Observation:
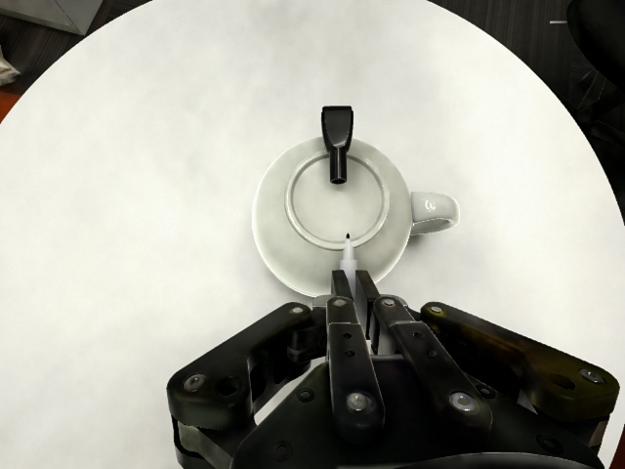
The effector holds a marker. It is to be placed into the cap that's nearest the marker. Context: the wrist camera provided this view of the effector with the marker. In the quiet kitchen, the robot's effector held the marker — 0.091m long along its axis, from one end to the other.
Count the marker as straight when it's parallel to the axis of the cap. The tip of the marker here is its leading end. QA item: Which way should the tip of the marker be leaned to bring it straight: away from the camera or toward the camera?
The tip should be leaned 6° away from the camera.
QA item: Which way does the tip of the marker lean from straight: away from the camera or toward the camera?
The tip leans 6° toward the camera.
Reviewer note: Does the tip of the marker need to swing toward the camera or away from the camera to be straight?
The tip needs to swing 6° away from the camera.
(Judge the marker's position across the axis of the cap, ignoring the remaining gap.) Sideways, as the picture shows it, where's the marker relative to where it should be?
Too far right
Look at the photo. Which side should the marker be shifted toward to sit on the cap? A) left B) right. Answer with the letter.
A
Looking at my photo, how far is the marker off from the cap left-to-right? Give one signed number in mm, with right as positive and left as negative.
+4.6 mm
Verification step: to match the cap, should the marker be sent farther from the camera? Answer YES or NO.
NO
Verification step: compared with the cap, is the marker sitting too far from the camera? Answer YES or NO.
YES
